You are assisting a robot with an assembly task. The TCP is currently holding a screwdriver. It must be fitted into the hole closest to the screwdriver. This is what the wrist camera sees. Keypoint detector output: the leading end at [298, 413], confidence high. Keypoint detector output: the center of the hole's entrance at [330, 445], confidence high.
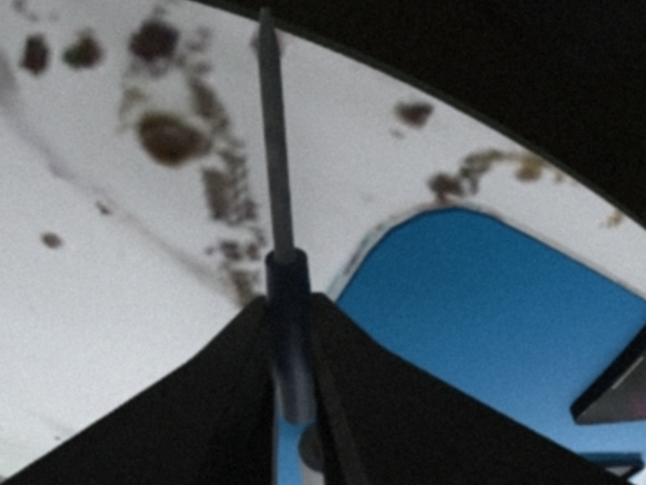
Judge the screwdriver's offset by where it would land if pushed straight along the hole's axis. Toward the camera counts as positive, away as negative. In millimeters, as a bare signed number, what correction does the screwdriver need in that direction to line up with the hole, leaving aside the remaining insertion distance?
3.9
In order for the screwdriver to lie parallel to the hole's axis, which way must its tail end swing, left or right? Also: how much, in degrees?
1.2° left
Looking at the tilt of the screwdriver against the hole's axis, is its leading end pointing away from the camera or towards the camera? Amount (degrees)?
1.3° towards
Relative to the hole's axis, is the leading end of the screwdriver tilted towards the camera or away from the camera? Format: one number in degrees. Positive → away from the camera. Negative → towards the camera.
-1.3
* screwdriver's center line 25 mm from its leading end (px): [292, 344]
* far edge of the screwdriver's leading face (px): [297, 398]
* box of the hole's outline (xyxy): [311, 429, 349, 462]
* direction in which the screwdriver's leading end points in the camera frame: [0.05, 0.78, 0.62]
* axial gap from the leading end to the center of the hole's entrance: 11.0 mm
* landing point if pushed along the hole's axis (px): [301, 434]
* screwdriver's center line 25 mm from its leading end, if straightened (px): [290, 347]
